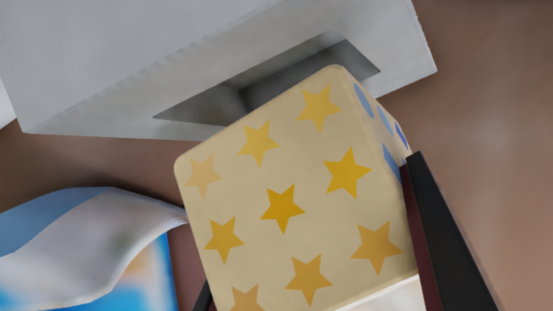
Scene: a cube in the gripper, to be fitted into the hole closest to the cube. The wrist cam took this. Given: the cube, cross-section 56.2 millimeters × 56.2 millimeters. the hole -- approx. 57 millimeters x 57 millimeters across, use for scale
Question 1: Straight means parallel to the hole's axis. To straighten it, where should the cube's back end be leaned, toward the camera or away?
It should be leaned away from the camera.
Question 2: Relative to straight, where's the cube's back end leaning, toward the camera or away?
It's leaning toward the camera.
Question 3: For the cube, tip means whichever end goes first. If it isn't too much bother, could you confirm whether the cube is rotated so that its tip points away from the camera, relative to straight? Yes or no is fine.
Yes
